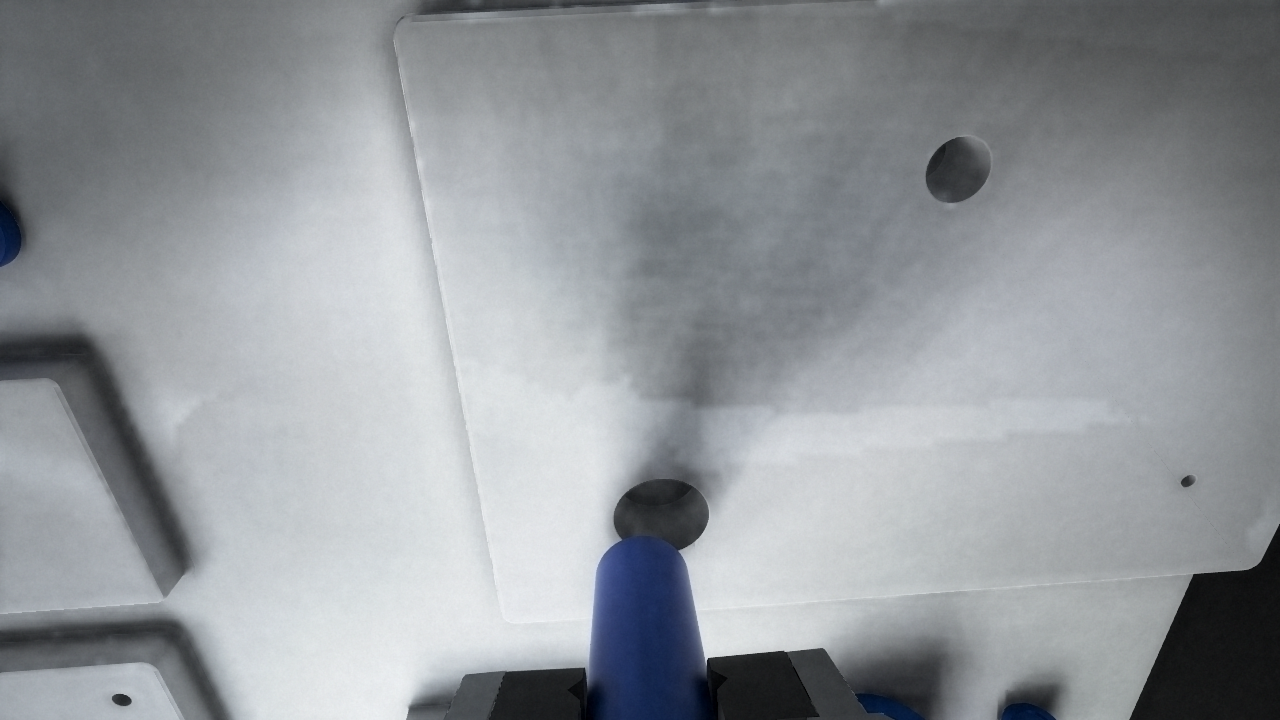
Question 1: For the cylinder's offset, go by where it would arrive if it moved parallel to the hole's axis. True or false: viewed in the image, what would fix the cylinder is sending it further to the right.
True

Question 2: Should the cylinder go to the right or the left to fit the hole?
It should go to the right.

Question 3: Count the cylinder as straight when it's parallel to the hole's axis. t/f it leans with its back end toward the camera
true

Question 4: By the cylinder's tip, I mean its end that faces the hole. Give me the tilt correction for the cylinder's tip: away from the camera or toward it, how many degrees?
Toward the camera, 17°

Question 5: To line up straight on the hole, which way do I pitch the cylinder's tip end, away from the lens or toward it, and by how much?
Toward the lens, 17°

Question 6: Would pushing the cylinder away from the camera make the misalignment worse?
Yes
